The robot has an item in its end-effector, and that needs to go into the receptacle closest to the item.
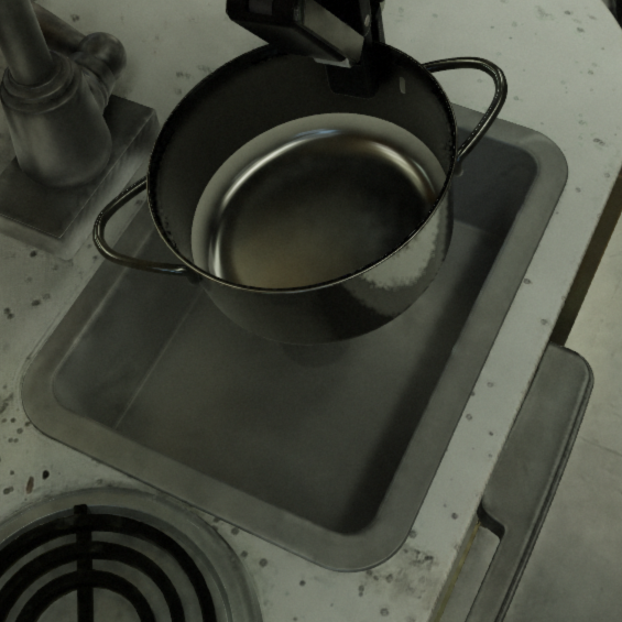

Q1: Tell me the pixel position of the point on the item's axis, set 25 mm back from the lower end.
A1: x=314, y=205
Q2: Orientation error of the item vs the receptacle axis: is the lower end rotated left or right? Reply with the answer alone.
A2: Right
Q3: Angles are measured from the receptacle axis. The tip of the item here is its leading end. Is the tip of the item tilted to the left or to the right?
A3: The tip is tilted to the right.
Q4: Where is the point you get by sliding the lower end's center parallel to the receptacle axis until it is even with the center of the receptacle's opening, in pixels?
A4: x=325, y=266
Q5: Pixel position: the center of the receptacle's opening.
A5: x=308, y=267
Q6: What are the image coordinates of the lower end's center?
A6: x=325, y=237
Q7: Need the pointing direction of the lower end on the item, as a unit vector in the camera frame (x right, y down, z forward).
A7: [0.22, 0.46, 0.86]
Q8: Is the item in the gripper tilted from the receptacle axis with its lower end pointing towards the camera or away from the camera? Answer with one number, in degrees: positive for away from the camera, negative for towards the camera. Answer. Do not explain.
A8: 1.0
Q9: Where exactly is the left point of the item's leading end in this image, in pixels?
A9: x=214, y=253
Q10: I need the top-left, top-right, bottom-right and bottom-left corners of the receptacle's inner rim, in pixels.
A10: x=267, y=61, x=546, y=153, x=363, y=545, x=39, y=396
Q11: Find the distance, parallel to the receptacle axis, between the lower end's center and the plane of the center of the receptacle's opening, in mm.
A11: 23.9 mm
